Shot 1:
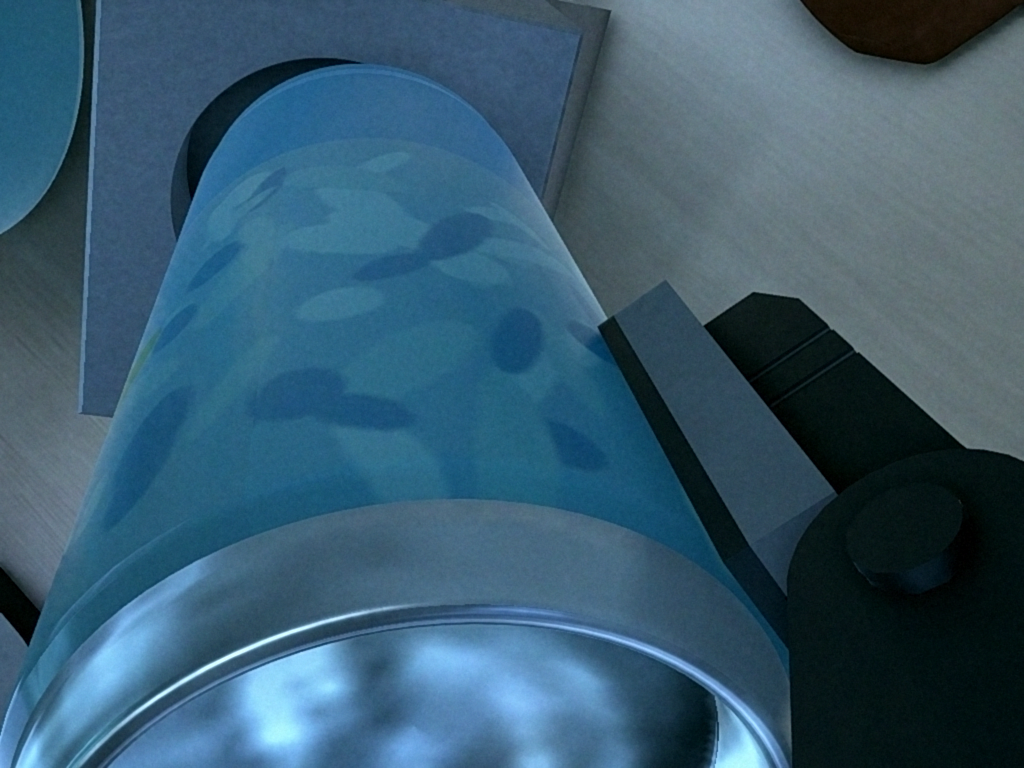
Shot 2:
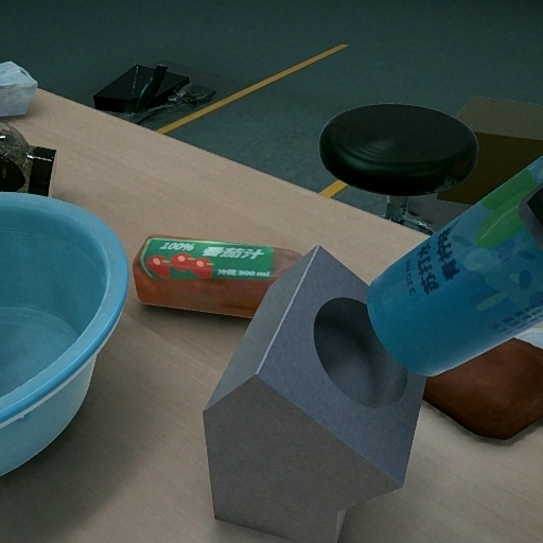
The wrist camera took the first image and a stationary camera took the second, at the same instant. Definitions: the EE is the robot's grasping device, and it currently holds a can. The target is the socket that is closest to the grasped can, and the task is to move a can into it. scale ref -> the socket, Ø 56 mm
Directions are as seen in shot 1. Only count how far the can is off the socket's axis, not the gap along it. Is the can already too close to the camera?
Yes

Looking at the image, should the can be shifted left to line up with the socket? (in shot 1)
Yes

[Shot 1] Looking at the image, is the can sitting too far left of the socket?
No

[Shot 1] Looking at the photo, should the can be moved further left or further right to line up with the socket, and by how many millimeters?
Further left, 6.1 mm
